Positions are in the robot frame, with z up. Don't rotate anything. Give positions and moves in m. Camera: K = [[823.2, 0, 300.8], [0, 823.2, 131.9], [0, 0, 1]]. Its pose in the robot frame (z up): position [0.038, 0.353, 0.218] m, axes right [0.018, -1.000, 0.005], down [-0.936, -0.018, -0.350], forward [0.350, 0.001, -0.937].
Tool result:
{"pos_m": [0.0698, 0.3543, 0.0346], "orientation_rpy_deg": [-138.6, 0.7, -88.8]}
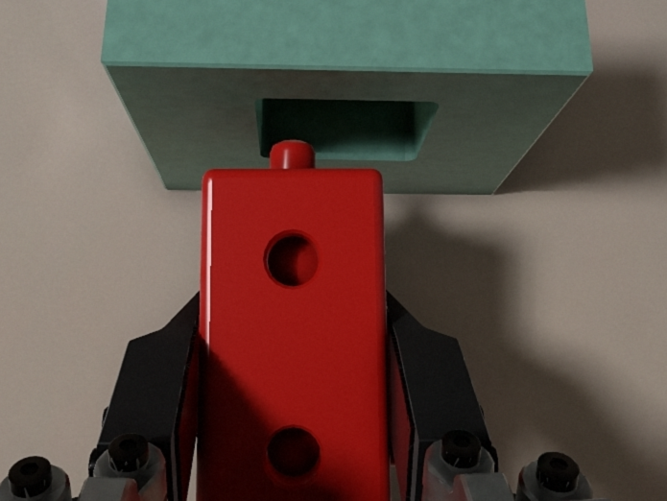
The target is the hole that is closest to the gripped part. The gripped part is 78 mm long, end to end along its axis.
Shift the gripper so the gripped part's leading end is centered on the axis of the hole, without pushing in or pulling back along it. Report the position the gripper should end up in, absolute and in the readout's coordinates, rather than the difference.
[0.0698, 0.3435, 0.0314]
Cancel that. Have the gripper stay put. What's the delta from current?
[0.0000, 0.0000, 0.0000]
